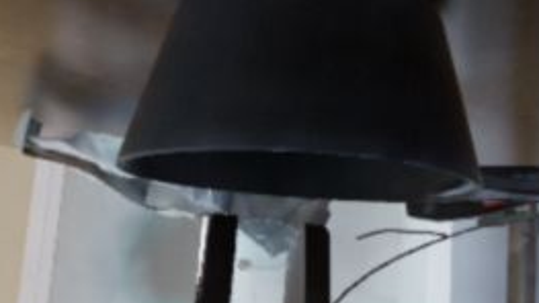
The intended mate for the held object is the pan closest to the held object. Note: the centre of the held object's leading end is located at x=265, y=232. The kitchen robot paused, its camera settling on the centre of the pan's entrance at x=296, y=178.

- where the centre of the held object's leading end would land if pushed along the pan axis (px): x=269, y=176
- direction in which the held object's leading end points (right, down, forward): [0.05, -0.83, 0.55]
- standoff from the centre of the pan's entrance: 14.4 mm

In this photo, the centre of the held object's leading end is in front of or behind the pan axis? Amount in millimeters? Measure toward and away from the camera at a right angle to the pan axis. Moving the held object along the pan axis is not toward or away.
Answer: Unclear from this view: probably between 16.0 mm in front and 2.0 mm behind. I'd look again from closer, or from another side.
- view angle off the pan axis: 82.9 degrees
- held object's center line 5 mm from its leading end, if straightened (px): x=263, y=252
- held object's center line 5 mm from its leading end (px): x=263, y=250

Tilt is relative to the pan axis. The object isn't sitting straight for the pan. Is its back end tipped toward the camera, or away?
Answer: Toward
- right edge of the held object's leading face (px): x=300, y=234
